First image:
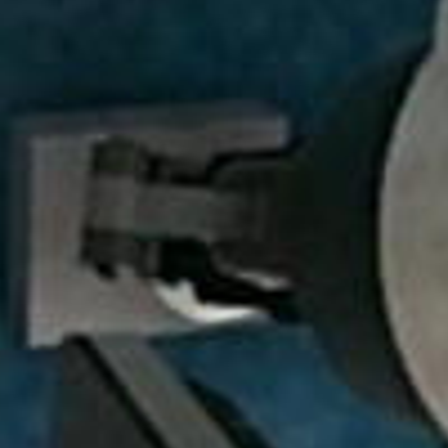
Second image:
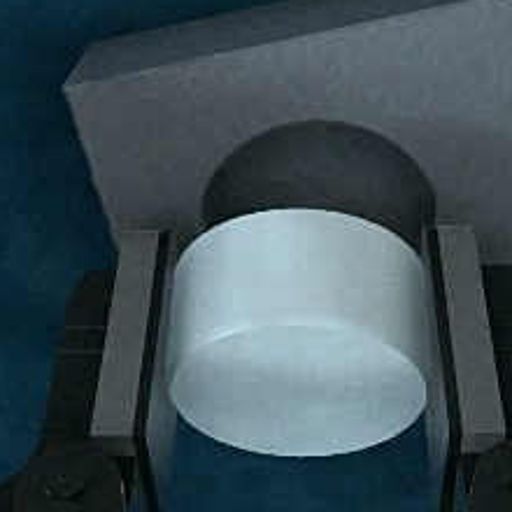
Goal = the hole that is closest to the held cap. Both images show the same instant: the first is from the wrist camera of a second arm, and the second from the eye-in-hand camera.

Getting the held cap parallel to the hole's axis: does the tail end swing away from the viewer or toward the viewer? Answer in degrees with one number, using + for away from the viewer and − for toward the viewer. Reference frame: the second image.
-26

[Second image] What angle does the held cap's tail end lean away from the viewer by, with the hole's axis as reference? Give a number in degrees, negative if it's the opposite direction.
26

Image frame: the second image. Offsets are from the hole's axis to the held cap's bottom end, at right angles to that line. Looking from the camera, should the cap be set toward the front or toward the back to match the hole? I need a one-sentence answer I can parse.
It should be set toward the back.

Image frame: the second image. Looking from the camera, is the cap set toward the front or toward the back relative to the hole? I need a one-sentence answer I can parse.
It is set toward the front.

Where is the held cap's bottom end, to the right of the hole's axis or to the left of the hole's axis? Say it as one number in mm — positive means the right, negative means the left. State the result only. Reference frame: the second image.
-2.4

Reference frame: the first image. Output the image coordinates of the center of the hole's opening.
[176, 225]

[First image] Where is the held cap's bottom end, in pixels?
[208, 251]

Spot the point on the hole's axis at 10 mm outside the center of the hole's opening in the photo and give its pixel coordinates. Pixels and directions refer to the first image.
[189, 236]

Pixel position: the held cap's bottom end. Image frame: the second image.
[300, 289]

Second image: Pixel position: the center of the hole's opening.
[318, 236]

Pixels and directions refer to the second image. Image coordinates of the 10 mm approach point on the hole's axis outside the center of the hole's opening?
[318, 265]

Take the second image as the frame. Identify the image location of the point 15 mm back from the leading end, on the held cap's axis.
[298, 380]

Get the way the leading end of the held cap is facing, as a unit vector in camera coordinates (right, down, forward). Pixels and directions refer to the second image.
[0.02, -0.80, 0.60]

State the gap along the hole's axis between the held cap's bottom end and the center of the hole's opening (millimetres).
19.1 mm

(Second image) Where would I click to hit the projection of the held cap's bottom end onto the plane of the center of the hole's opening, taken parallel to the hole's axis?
[303, 231]

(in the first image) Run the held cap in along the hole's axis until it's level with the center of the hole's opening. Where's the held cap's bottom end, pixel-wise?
[183, 228]

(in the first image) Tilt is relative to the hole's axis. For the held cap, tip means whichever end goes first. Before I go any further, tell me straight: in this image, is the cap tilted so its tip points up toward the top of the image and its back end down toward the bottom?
No

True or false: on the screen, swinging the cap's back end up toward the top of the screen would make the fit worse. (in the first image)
True
